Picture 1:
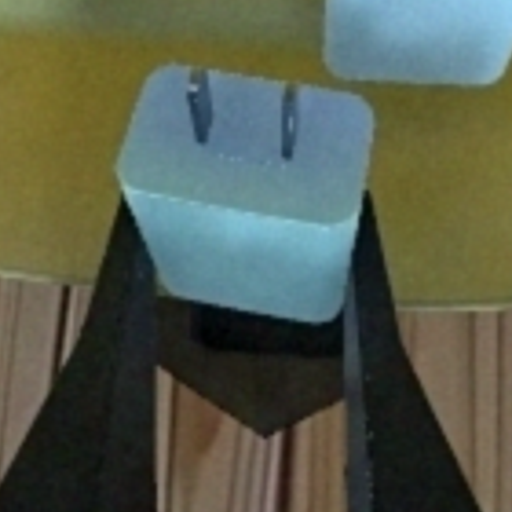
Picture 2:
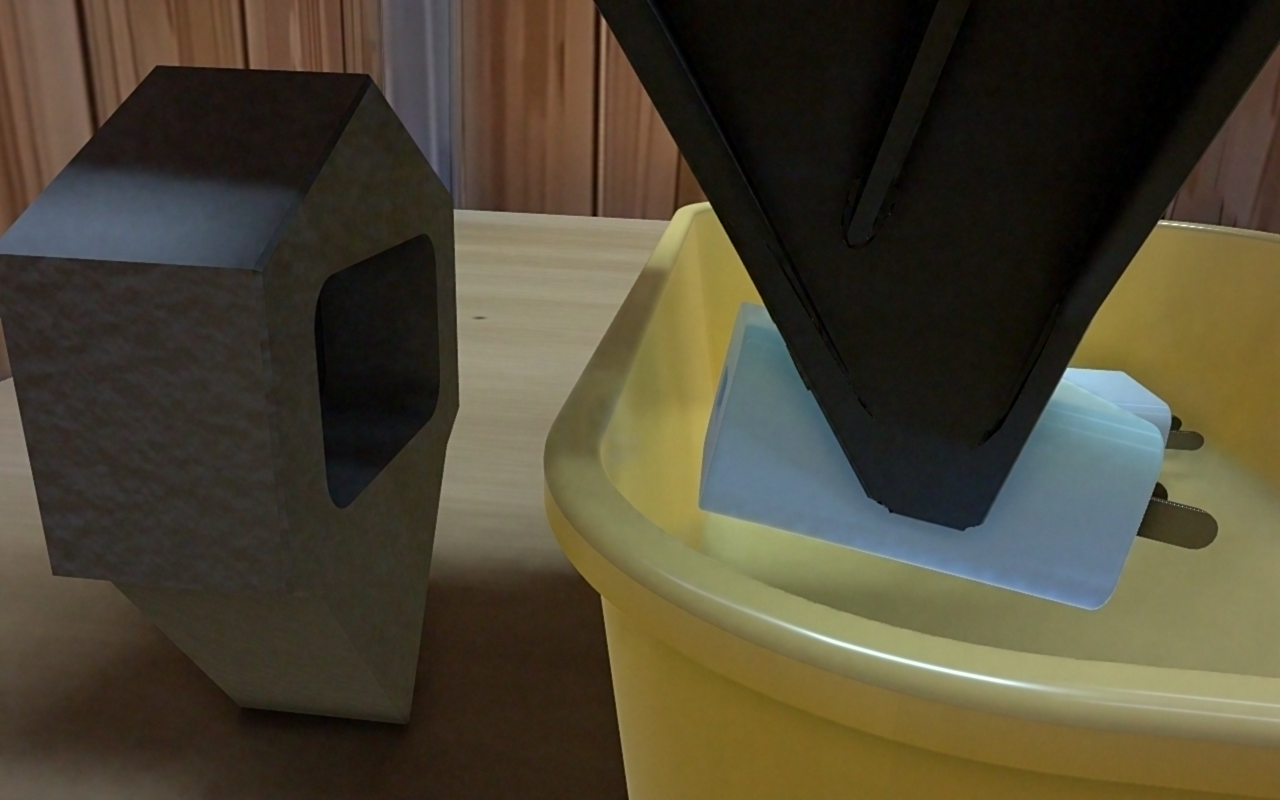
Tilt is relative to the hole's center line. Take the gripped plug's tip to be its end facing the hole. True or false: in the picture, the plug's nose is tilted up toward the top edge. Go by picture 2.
True
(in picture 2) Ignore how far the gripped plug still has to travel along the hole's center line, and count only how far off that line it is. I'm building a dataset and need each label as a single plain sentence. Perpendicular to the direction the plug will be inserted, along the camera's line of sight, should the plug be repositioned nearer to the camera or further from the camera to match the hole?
It should be repositioned nearer to the camera.
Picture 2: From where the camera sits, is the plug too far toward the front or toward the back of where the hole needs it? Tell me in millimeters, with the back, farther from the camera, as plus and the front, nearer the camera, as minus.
+1.8 mm
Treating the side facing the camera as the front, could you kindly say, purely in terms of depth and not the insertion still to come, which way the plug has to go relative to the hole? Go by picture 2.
Toward the front
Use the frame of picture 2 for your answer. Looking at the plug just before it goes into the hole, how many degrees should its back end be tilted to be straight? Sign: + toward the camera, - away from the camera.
+2.4°
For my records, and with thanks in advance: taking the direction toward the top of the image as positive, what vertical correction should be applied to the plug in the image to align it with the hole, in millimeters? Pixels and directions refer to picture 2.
+1.8 mm
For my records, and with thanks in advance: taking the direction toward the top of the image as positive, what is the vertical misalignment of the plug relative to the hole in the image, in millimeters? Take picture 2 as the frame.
-1.8 mm
